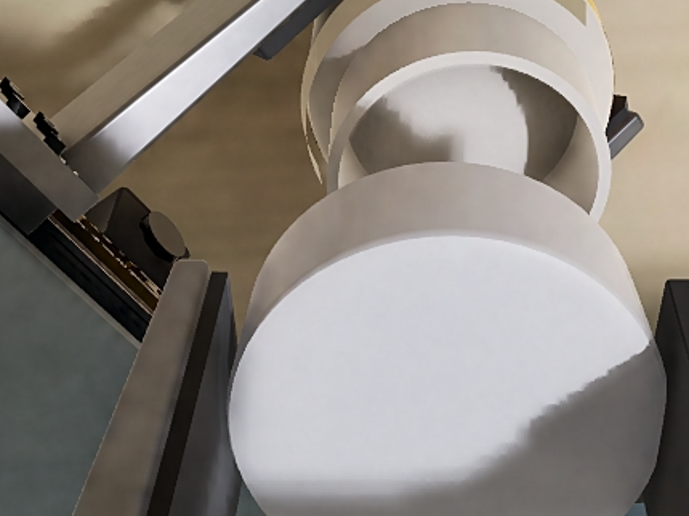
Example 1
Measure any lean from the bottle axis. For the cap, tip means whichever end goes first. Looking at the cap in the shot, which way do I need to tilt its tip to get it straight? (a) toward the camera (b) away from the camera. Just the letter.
a

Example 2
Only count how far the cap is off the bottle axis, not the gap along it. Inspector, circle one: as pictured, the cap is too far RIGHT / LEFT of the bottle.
Left

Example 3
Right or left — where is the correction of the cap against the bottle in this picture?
Right
